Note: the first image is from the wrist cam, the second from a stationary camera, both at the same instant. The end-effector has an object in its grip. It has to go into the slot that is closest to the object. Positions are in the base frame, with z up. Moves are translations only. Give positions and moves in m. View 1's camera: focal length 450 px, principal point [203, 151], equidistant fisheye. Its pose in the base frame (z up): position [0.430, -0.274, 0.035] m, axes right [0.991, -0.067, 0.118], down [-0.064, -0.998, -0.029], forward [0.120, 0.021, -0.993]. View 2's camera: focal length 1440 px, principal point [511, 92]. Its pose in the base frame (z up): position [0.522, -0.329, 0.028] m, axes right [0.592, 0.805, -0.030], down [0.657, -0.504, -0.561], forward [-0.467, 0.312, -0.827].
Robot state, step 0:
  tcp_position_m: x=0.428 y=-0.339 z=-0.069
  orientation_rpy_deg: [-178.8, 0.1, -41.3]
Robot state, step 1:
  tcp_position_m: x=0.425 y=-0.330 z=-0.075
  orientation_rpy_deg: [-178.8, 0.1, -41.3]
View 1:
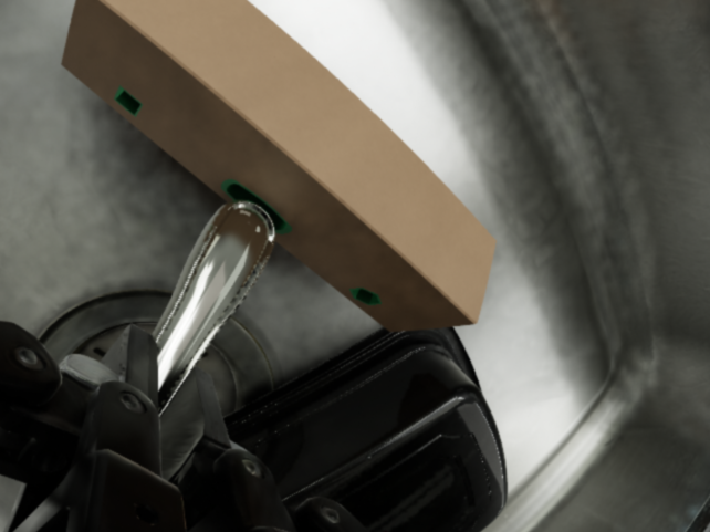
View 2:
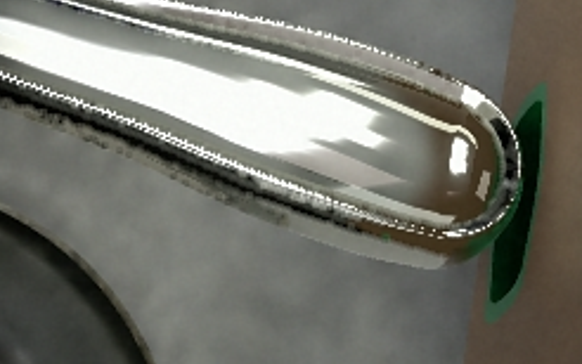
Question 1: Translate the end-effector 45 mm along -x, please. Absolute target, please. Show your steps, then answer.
Now at x=0.425 y=-0.330 z=-0.075
Move by x=-0.045 y=0.000 z=0.000
x: 0.425 - 0.045 = 0.380
y: -0.330 + 0.000 = -0.330
z: -0.075 + 0.000 = -0.075
Final answer: x=0.380 y=-0.330 z=-0.075

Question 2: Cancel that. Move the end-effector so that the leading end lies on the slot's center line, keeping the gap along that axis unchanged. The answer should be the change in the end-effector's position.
x=0.000 y=0.000 z=-0.001
